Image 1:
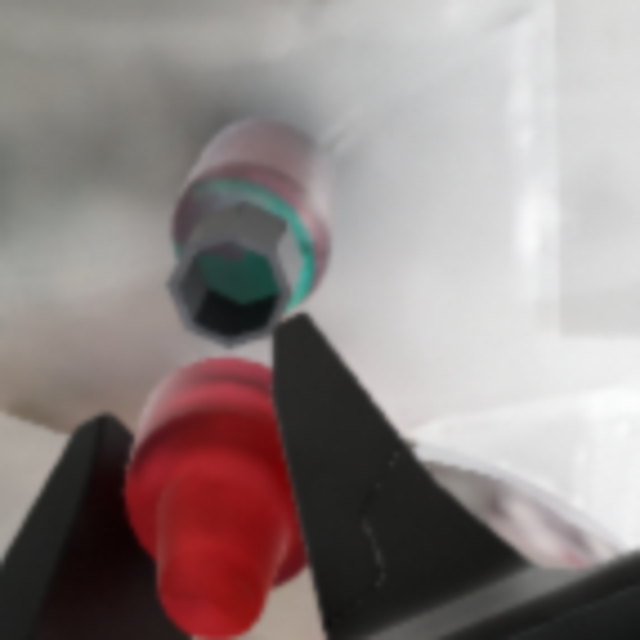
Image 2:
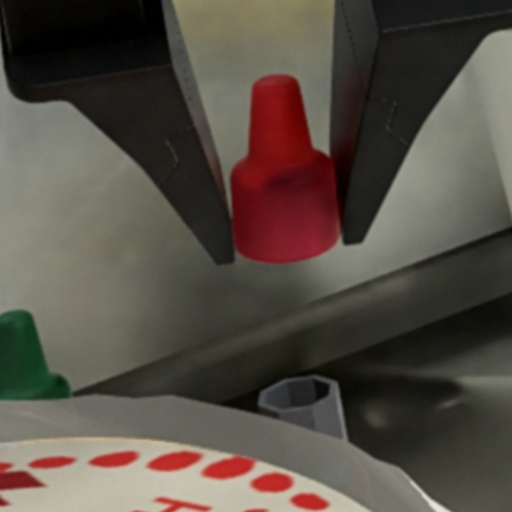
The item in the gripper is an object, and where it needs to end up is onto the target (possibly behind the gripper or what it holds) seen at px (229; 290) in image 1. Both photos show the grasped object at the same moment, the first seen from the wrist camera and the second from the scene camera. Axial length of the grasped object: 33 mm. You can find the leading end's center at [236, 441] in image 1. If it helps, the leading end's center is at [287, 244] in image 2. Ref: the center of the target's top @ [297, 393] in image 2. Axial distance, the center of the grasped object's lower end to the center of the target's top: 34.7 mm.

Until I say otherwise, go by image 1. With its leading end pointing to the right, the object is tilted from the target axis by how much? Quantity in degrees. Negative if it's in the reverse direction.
-2
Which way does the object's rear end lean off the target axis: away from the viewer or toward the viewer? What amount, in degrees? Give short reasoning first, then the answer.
Leading end at [236, 441]
30 mm back along its center line: [202, 585]
If it were straight, that would be at [185, 590]
The difference has a component of 11.0 px toward the viewer
At about 9.25 px/mm, that's 11.0 / 9.25 = 1.2 mm
Its rear end leans asin(1.2 / 30) = 2° that way, so its leading end points away from the viewer
Answer: 2° toward
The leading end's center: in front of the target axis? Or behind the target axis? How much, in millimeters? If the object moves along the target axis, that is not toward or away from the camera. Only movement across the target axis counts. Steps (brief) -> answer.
Image 1: leading end at [236, 441], target at [229, 290]
Image 2: leading end at [287, 244], target at [297, 393]
Let g be the gap along the axis, d the offset away from image 1's camera, and s the offset to the right in image 1
s ≈ 7.5 mm
In image 1 it looks 14.9 mm out along the axis: 0.38 g + 0.92 d - 0.05 s = 14.9
In image 2 it looks 28.8 mm out along the axis: 0.91 g - 0.27 d - 0.31 s = 28.8
Solving: g = 34.9 mm, d = 2.2 mm
Answer: 2.2 mm behind
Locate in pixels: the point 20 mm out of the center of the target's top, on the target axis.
[203, 348]
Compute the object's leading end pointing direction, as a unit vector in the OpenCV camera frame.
[0.10, -0.36, 0.93]
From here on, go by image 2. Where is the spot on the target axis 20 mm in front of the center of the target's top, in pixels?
[281, 303]
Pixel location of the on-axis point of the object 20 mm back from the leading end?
[276, 147]
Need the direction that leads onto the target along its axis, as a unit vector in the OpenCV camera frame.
[0.18, 0.87, 0.45]
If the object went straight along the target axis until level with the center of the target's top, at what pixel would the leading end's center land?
[316, 405]
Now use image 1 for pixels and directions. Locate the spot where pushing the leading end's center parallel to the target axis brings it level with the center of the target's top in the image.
[276, 324]
